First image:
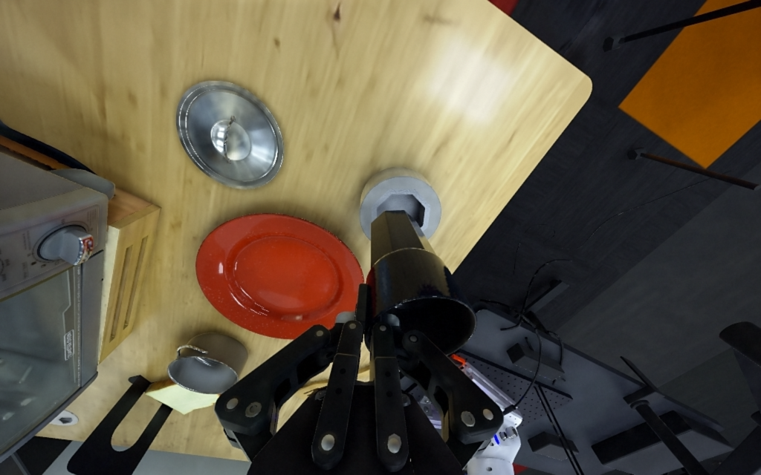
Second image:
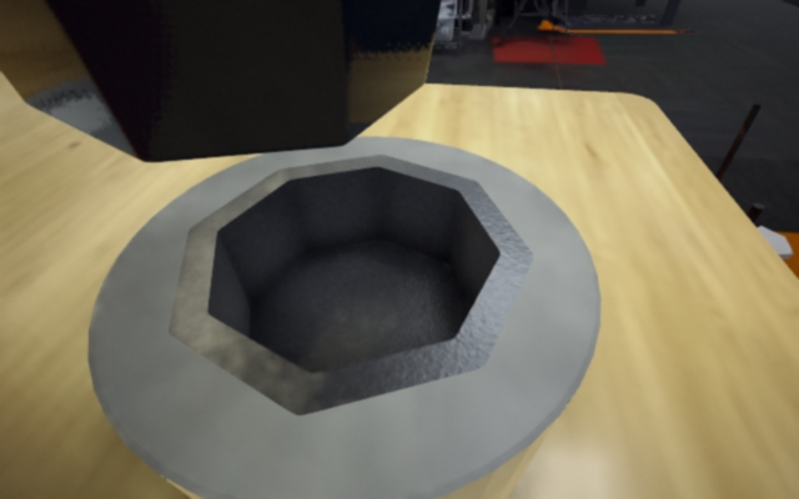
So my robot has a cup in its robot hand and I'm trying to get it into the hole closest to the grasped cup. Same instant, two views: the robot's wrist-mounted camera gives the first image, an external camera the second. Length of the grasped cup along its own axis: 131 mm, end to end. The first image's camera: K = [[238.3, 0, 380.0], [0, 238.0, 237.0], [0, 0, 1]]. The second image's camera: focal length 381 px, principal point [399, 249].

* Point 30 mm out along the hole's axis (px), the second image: [337, 111]
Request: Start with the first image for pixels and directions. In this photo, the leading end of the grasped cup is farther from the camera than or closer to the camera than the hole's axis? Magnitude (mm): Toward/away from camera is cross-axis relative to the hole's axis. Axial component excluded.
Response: 4.6 mm closer
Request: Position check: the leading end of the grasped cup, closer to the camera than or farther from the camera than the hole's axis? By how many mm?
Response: 4.6 mm closer
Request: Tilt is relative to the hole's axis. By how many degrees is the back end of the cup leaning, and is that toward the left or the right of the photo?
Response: 2°, toward the right.
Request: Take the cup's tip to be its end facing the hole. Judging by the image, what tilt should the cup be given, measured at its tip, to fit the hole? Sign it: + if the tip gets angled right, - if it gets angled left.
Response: 2°
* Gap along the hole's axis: 38.2 mm
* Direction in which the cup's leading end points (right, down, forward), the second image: [-0.07, 0.68, 0.73]
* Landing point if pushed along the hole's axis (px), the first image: [390, 215]
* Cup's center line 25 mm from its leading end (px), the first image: [396, 243]
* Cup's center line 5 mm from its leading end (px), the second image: [240, 29]
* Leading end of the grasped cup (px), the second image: [248, 65]
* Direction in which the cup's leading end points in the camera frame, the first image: [-0.10, -0.57, 0.82]
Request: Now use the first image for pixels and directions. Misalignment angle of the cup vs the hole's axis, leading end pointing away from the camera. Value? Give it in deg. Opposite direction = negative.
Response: -6
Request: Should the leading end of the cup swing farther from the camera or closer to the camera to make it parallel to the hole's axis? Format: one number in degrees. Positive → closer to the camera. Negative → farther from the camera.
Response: -6
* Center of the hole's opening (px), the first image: [400, 216]
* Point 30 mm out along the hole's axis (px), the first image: [403, 227]
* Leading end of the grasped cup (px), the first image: [393, 230]
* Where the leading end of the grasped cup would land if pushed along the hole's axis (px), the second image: [296, 247]
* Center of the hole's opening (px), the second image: [353, 241]
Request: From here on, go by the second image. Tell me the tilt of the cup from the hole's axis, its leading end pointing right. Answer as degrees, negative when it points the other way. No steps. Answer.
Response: -4
